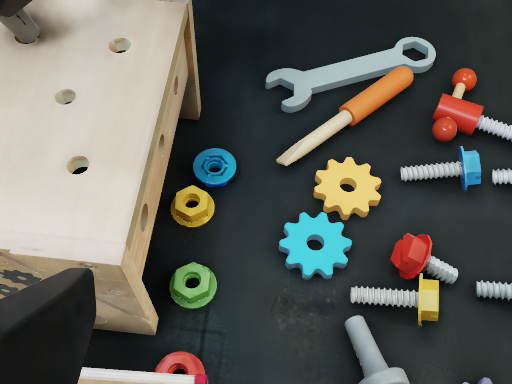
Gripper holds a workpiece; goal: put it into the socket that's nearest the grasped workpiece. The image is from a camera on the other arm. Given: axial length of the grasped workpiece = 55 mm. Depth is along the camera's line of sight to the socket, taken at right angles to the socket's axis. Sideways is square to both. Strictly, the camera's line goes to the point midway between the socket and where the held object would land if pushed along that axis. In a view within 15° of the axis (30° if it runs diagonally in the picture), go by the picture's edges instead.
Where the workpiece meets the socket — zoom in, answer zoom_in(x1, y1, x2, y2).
zoom_in(0, 0, 100, 100)
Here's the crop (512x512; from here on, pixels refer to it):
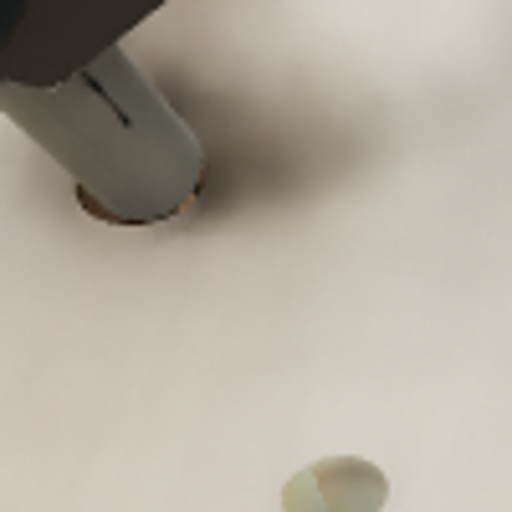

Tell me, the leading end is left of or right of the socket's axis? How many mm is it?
1.4 mm right

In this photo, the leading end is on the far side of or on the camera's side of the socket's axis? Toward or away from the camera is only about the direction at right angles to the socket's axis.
camera's side

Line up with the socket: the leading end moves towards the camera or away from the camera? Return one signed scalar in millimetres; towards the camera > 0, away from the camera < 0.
-4.1

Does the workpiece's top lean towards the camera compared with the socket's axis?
yes

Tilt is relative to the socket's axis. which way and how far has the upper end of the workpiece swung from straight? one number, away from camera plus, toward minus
-14.2°
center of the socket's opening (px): [140, 179]
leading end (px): [149, 169]
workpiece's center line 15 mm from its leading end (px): [89, 108]
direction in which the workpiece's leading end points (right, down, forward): [0.08, 0.22, 0.97]
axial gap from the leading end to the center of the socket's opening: 4.5 mm
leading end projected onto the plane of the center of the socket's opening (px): [160, 196]
